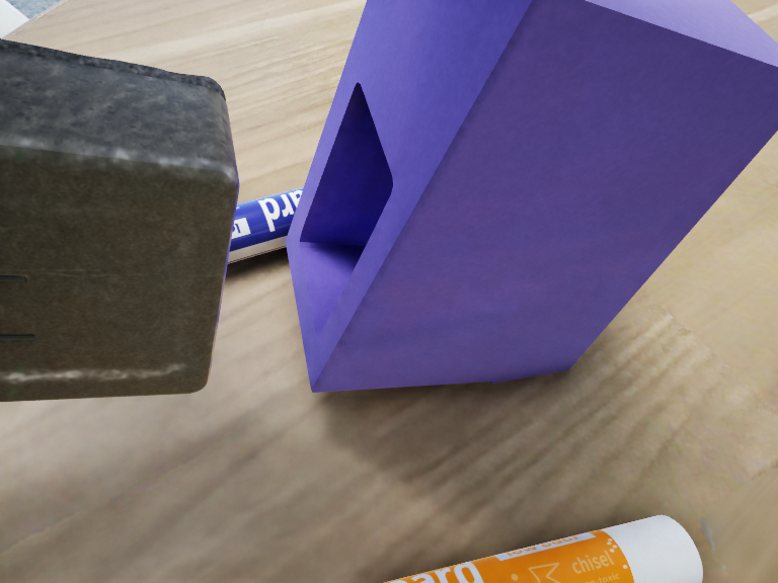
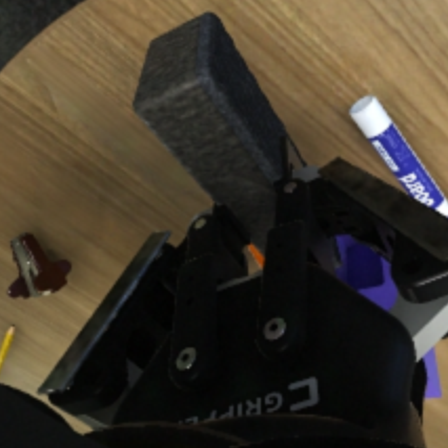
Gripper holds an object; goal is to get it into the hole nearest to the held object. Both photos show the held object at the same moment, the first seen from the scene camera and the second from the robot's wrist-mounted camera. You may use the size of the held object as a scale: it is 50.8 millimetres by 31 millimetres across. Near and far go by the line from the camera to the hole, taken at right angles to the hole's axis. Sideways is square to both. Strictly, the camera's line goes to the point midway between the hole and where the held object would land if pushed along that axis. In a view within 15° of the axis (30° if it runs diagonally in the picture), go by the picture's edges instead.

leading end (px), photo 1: (217, 246)
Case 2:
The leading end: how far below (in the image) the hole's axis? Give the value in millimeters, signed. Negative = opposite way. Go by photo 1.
7.0
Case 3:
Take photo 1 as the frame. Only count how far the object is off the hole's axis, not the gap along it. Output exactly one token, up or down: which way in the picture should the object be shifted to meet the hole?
up
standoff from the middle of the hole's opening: 27.6 mm
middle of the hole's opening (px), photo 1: (335, 220)
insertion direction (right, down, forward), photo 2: [0.43, 0.64, 0.64]
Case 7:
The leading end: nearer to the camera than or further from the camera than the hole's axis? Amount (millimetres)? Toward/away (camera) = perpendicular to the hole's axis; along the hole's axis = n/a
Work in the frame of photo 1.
14.9 mm nearer
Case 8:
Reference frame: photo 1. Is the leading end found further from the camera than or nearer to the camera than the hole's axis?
nearer
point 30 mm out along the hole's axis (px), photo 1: (196, 208)
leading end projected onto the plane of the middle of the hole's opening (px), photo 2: (328, 263)
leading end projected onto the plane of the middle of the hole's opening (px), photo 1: (358, 254)
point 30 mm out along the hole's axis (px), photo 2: (333, 220)
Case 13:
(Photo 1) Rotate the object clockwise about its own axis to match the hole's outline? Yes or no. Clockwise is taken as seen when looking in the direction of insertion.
yes
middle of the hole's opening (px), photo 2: (352, 248)
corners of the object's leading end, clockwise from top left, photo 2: (280, 214), (326, 196), (344, 267), (289, 287)
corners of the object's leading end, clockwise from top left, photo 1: (227, 81), (244, 177), (209, 393), (202, 287)
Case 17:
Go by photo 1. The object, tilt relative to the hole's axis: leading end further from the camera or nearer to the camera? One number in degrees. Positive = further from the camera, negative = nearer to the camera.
-1
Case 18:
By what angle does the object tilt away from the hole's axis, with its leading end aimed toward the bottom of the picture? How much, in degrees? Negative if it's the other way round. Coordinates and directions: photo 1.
0
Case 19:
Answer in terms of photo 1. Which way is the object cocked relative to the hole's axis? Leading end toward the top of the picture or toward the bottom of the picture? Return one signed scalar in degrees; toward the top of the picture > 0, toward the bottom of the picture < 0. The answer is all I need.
0
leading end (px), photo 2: (309, 238)
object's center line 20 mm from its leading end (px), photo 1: (92, 238)
